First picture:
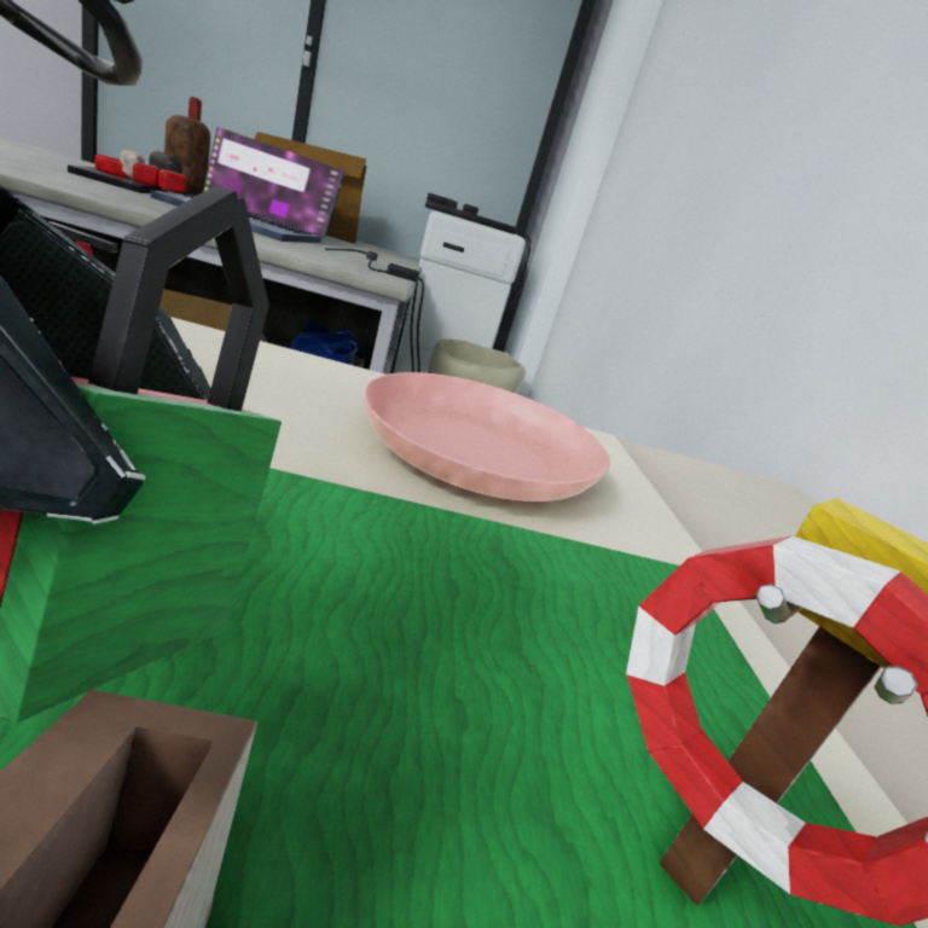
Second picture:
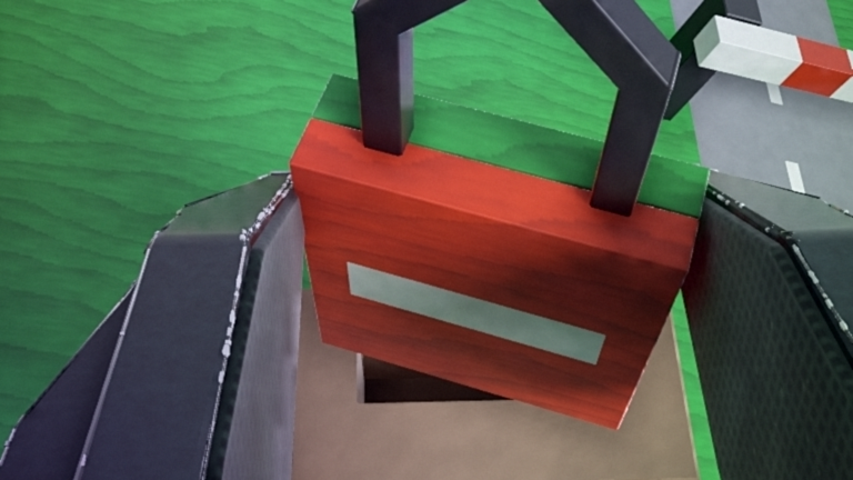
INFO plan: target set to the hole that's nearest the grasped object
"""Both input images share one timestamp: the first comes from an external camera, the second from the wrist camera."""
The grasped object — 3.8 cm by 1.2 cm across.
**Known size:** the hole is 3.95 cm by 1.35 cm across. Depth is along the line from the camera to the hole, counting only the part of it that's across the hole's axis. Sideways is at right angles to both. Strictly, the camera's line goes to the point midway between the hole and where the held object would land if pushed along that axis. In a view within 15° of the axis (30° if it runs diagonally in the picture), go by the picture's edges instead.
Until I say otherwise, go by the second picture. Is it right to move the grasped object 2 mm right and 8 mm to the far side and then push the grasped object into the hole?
No. Roll the grasped object 19.4 degrees counterclockwise, as seen from its back end. Then make that move, and guide it straight in.

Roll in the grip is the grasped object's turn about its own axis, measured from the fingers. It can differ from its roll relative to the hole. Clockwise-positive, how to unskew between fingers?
-19.4°

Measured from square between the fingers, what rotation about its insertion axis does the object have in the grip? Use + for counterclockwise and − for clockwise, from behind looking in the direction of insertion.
-19.4°

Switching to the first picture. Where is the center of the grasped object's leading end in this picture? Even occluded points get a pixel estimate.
(111, 652)

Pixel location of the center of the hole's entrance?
(122, 810)

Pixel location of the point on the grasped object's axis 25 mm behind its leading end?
(153, 487)

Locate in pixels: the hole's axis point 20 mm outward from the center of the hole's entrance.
(154, 678)

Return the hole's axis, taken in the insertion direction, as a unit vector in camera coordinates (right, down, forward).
[-0.26, 0.96, 0.06]

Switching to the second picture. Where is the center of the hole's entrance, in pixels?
(491, 357)

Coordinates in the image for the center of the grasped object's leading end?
(479, 344)

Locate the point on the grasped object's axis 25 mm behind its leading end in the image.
(491, 238)

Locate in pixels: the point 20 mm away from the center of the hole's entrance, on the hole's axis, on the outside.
(501, 292)

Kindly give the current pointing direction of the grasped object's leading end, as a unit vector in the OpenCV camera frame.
[-0.01, 0.53, 0.85]

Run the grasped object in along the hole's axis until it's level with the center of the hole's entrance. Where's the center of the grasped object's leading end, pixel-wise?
(471, 406)

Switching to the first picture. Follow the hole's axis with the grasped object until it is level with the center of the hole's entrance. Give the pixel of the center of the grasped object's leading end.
(79, 786)

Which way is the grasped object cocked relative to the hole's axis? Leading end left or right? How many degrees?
0.7 degrees left
